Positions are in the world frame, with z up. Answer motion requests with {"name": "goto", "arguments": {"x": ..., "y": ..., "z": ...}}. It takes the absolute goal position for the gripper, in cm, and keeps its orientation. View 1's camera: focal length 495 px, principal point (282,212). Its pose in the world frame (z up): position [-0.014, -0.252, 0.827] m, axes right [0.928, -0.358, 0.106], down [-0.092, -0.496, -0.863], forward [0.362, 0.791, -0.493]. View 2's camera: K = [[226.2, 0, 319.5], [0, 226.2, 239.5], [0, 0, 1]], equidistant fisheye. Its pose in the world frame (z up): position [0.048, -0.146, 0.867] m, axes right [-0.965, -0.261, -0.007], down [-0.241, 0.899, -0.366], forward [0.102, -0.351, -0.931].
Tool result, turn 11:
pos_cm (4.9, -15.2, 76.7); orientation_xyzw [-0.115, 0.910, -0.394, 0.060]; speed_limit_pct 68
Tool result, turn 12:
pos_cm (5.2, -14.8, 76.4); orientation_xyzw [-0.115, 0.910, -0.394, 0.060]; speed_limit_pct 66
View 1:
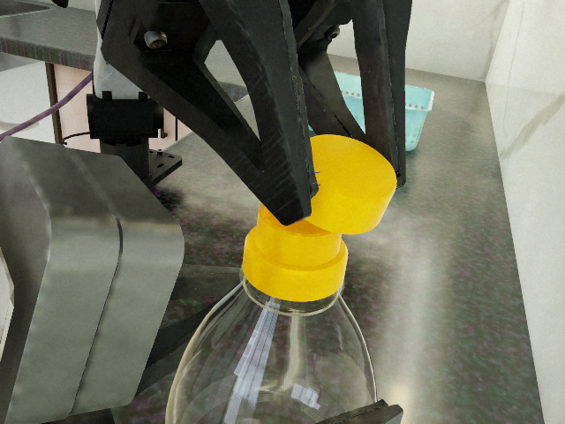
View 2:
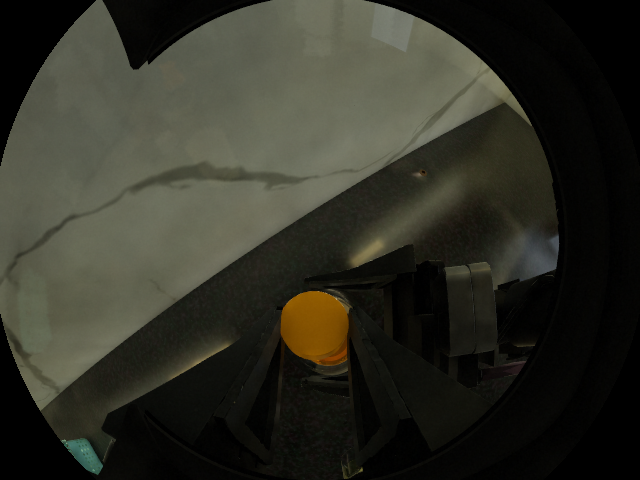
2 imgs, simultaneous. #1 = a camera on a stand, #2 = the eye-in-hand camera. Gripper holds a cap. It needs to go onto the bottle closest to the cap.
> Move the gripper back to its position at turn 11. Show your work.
Now at (5.2, -14.8, 76.4)
Move by (-0.3, -0.4, 0.3)
x: 5.2 - 0.3 = 4.9
y: -14.8 - 0.4 = -15.2
z: 76.4 + 0.3 = 76.7
=> {"name": "goto", "arguments": {"x": 4.9, "y": -15.2, "z": 76.7}}
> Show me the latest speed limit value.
66%
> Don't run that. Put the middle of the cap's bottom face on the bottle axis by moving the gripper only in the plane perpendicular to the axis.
{"name": "goto", "arguments": {"x": 4.4, "y": -14.5, "z": 76.4}}
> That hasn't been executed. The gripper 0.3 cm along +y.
{"name": "goto", "arguments": {"x": 5.2, "y": -14.5, "z": 76.4}}
